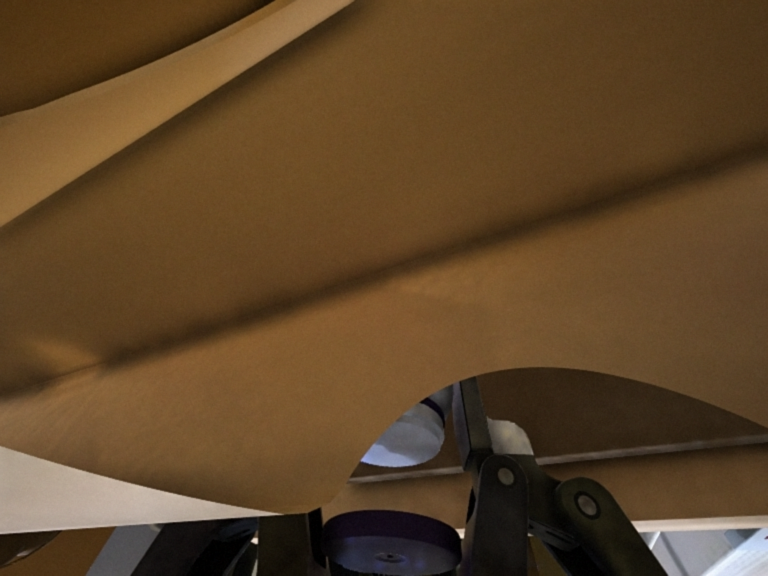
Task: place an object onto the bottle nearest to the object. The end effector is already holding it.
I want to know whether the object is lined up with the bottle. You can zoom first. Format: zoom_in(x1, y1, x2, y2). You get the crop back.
zoom_in(270, 360, 480, 570)
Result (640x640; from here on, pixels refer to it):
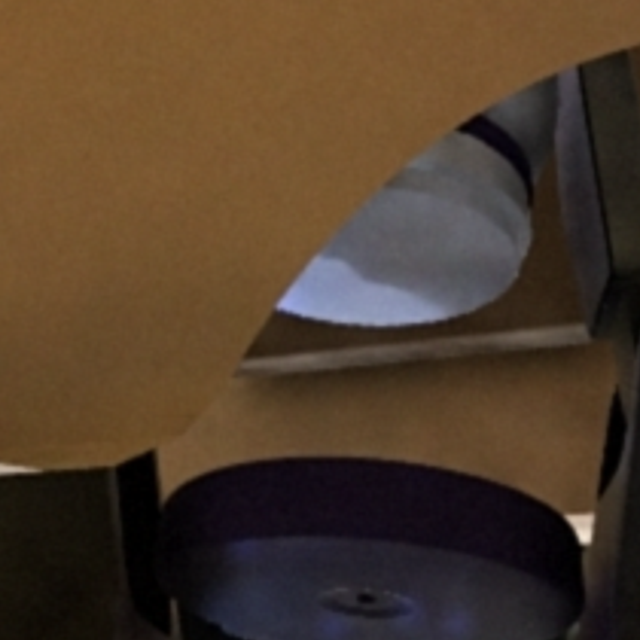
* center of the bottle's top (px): (365,264)
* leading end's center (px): (364,534)
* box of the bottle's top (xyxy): [213, 186, 520, 328]
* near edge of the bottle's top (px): (367,185)
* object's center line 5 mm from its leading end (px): (362,607)
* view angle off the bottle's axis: 67°
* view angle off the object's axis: 76°
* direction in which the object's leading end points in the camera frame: [0.06, -0.56, 0.82]
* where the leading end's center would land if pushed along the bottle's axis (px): (372,277)
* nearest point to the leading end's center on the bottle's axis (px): (355,525)
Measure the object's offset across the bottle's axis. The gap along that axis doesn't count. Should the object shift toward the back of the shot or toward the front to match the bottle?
Toward the front
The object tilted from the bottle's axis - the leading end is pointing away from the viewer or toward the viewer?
away
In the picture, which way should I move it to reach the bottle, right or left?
left
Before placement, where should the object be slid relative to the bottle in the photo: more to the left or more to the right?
It should be slid more to the left.
